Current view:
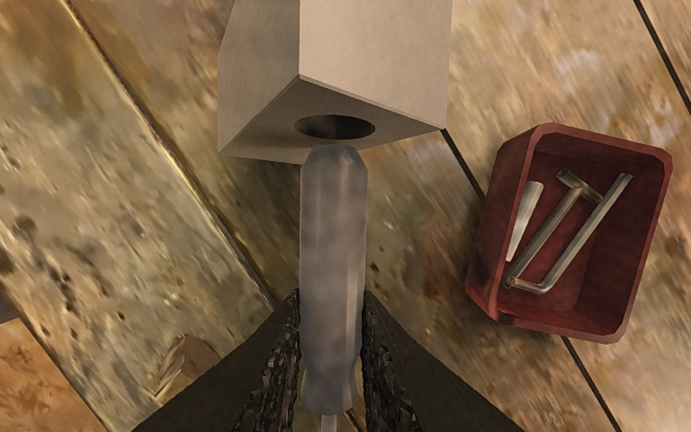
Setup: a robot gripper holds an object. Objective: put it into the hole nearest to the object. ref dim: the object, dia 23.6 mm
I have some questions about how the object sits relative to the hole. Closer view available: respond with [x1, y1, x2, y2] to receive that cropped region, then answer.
[240, 60, 540, 360]
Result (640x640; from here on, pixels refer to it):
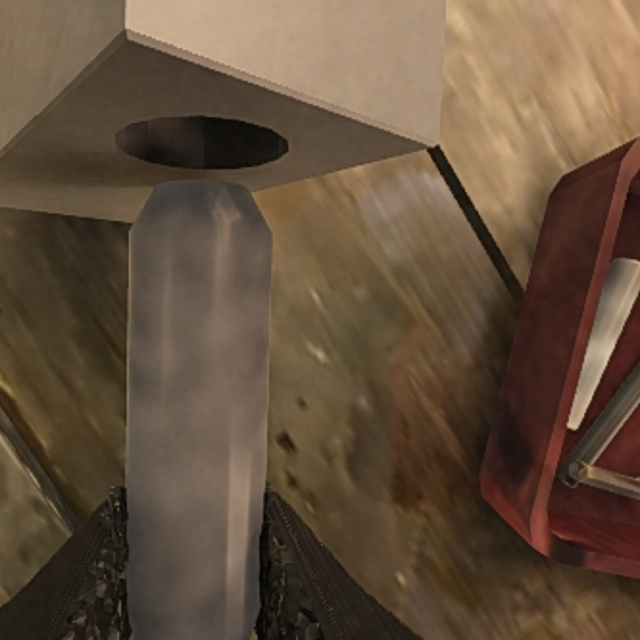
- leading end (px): [202, 185]
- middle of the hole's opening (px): [202, 147]
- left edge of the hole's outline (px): [114, 143]
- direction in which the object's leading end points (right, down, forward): [0.02, -1.00, -0.06]
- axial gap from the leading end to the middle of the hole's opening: 3.0 mm
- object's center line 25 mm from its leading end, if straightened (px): [198, 335]
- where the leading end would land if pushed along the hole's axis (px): [203, 166]
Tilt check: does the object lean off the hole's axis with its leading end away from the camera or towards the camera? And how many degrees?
0°
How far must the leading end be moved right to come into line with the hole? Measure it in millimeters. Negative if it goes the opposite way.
-0.2
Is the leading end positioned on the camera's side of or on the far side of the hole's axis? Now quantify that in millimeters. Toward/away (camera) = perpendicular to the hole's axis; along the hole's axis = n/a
10.5 mm to the far side
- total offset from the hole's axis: 10.5 mm
